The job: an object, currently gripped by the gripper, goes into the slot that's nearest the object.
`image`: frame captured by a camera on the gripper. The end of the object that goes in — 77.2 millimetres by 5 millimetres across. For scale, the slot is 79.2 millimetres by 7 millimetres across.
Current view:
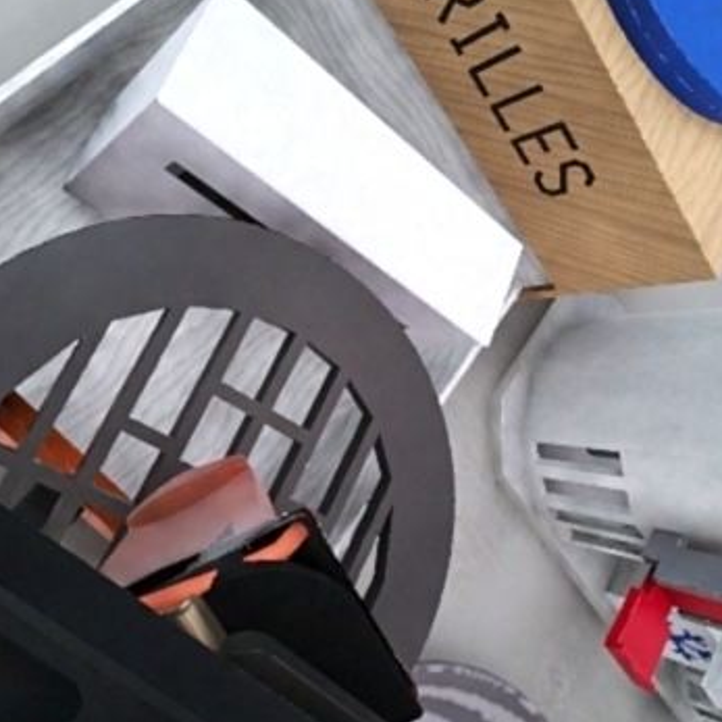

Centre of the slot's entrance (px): (296, 255)
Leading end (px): (334, 264)
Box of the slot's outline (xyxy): [175, 169, 400, 323]
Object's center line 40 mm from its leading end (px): (261, 407)
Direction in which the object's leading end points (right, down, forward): [0.46, -0.87, 0.17]
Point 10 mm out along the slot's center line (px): (282, 285)
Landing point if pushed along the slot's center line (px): (344, 242)
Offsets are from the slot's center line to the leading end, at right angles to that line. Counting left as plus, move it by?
10.2 mm
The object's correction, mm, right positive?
-10.2 mm
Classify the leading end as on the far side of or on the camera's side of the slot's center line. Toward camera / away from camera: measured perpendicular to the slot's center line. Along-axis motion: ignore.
Camera's side
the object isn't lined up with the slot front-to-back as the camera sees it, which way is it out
forward, toward the camera
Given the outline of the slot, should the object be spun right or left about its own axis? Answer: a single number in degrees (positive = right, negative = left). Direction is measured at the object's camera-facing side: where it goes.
3.1
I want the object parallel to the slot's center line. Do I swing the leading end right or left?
Left
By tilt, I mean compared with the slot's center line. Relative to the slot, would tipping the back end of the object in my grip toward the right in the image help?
Yes
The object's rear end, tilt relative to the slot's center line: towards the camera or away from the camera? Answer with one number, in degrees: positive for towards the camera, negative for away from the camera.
-5.7
